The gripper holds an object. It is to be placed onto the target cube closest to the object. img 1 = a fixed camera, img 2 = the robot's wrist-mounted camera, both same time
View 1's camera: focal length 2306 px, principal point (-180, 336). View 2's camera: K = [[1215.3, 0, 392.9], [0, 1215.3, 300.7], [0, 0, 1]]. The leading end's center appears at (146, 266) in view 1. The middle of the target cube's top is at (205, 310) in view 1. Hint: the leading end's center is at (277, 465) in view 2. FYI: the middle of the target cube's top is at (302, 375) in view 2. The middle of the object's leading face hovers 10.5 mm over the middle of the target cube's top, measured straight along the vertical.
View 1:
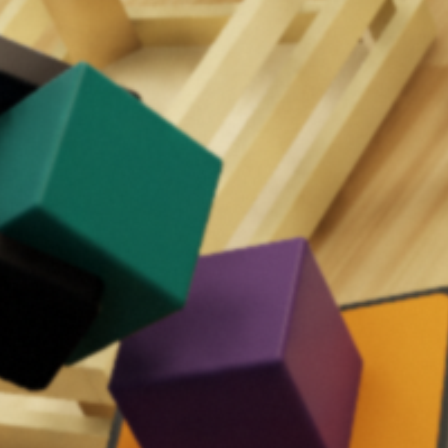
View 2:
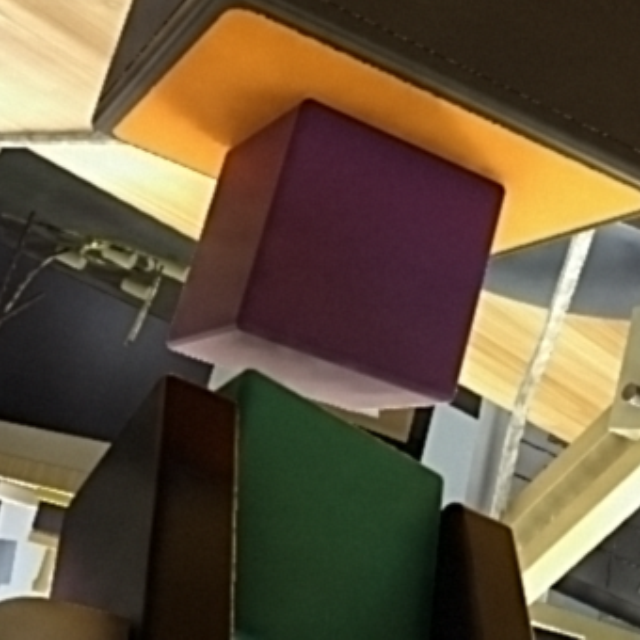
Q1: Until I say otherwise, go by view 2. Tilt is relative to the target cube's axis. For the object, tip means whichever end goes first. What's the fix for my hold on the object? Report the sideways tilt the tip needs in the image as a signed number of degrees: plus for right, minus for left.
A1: 4°

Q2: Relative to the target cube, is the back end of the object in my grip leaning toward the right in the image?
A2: Yes

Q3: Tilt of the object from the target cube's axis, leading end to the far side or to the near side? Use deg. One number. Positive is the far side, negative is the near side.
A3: 26

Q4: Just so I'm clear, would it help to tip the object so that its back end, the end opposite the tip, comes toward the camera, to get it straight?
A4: No

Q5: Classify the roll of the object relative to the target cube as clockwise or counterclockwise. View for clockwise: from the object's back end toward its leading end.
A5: Clockwise

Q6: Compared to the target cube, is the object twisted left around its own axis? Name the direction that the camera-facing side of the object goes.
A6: No

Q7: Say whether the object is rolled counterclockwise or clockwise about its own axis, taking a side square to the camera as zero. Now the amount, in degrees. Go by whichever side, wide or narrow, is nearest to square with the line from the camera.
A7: 31° clockwise

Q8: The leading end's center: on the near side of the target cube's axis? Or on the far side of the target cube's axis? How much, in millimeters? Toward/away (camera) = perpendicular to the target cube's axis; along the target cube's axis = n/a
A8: 4.4 mm to the near side

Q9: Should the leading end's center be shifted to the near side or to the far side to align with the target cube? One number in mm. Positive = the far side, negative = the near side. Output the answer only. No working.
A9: 4.4

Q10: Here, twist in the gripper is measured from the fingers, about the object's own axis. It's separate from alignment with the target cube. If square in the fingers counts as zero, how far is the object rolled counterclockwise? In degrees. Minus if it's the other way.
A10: -7

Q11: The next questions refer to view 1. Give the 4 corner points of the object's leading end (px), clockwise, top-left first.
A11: (109, 227), (227, 159), (187, 310), (66, 371)

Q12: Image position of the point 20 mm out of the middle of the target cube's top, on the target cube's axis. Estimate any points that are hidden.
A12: (150, 201)

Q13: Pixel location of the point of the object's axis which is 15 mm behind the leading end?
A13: (60, 208)

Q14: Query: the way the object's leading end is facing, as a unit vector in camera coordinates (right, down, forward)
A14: [0.80, 0.51, 0.32]

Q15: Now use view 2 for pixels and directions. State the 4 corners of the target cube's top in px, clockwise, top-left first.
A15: (160, 347), (235, 327), (457, 406), (354, 413)

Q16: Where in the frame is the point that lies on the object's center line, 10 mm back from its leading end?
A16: (260, 551)

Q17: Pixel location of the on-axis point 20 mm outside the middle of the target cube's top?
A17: (250, 556)

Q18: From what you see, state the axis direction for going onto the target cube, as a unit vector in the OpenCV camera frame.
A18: [0.25, -0.94, 0.25]

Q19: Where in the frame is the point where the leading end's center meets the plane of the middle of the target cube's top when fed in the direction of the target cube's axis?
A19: (304, 368)

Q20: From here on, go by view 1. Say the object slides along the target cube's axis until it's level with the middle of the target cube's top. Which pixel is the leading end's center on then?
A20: (175, 322)

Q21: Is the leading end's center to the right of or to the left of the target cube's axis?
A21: Left

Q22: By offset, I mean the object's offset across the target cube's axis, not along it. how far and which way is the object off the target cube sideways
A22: 4.4 mm left
